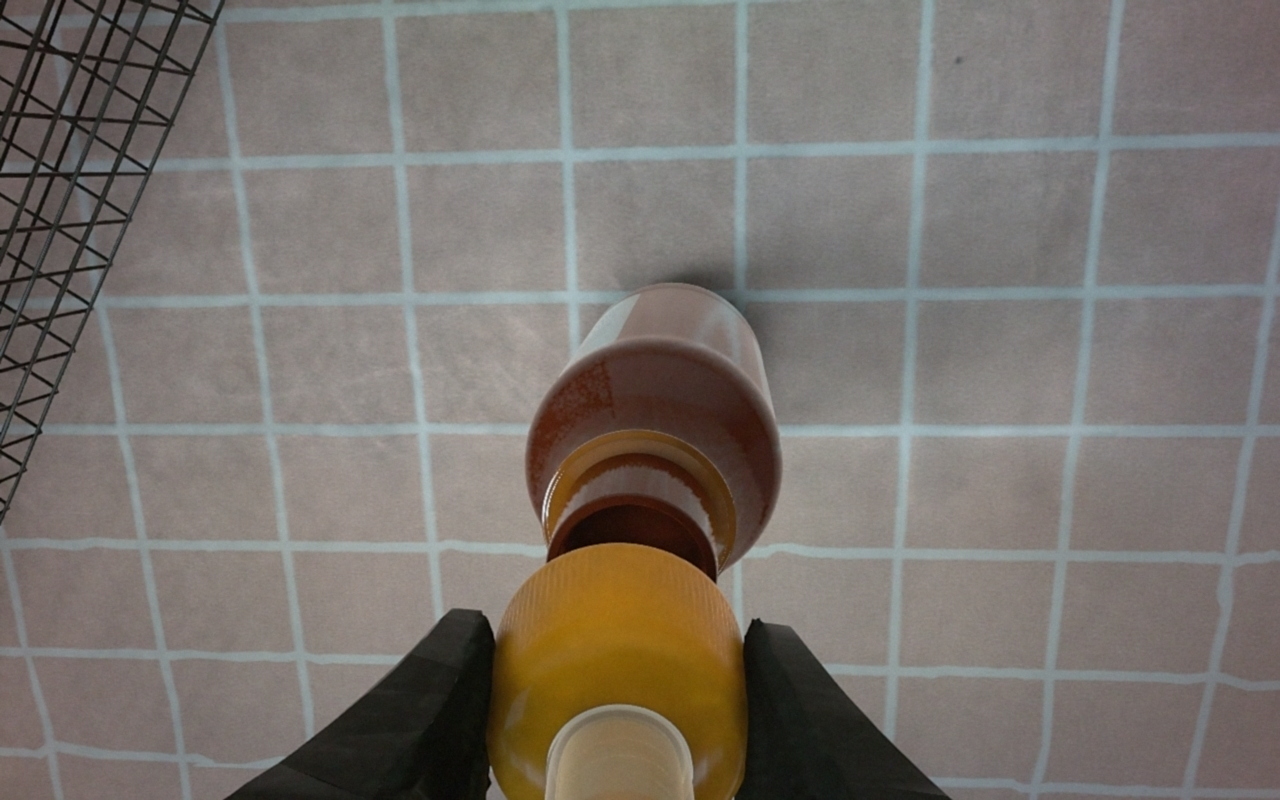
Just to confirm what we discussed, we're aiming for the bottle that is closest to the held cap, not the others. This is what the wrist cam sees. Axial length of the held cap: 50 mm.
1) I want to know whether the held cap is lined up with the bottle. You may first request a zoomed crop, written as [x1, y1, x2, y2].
[350, 240, 910, 800]
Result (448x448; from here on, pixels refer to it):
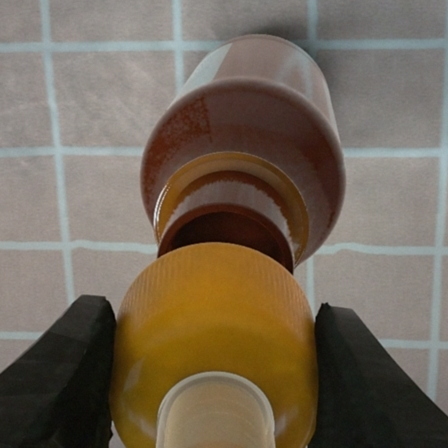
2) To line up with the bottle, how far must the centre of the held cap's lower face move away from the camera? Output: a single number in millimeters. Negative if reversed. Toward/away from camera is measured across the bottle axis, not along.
-5
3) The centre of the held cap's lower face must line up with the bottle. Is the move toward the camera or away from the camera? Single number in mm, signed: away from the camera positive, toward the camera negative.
-5
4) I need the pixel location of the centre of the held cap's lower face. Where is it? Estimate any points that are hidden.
[215, 331]
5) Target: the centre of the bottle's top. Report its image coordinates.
[224, 268]
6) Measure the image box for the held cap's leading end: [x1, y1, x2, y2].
[116, 241, 313, 415]
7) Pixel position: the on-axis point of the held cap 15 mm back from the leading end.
[213, 388]
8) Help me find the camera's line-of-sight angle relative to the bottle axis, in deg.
26
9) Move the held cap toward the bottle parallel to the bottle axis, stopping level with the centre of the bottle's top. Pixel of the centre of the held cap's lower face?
[222, 294]
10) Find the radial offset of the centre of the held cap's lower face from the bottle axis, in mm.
5
